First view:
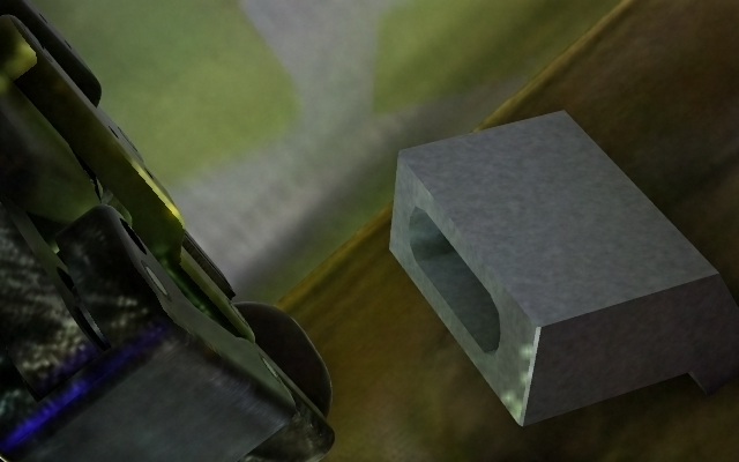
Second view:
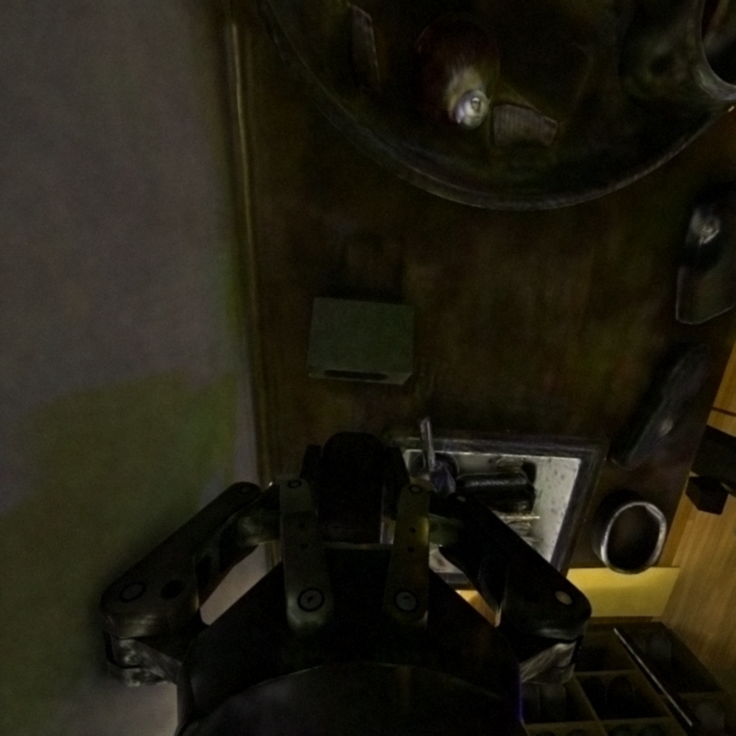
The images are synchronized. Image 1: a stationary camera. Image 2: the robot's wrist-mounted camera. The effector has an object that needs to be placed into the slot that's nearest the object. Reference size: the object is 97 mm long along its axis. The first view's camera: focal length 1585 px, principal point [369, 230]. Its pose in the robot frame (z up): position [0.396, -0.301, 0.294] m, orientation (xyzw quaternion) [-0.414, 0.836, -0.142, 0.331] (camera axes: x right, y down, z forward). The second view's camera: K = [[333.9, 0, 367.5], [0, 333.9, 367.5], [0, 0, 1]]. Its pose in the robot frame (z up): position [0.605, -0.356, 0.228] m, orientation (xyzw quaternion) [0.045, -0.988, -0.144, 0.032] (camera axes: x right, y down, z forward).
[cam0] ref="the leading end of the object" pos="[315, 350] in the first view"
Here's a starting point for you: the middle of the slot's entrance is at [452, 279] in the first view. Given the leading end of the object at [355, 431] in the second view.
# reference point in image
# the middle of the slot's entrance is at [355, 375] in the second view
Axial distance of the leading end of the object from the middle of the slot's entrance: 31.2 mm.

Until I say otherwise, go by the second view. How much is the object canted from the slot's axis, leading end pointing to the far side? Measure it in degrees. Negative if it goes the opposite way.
-12
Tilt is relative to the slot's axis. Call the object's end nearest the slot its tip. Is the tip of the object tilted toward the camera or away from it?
toward
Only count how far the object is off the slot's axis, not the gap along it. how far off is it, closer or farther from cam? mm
farther, 6.6 mm
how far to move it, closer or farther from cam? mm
closer, 6.6 mm
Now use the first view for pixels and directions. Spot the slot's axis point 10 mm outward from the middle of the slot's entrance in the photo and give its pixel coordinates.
[408, 291]
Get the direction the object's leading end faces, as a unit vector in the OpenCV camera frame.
[0.89, -0.39, 0.24]
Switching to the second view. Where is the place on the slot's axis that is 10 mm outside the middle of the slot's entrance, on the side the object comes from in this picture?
[354, 392]
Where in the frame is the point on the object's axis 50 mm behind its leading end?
[349, 522]
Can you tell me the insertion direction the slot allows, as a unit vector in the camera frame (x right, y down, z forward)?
[0.05, -0.96, 0.29]
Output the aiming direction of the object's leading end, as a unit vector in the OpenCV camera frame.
[0.07, -0.99, 0.09]
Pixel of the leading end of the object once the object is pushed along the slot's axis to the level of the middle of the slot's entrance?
[359, 378]
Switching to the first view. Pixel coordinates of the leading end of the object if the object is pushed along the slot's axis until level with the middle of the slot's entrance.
[455, 310]
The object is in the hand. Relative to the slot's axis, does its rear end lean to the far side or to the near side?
far side
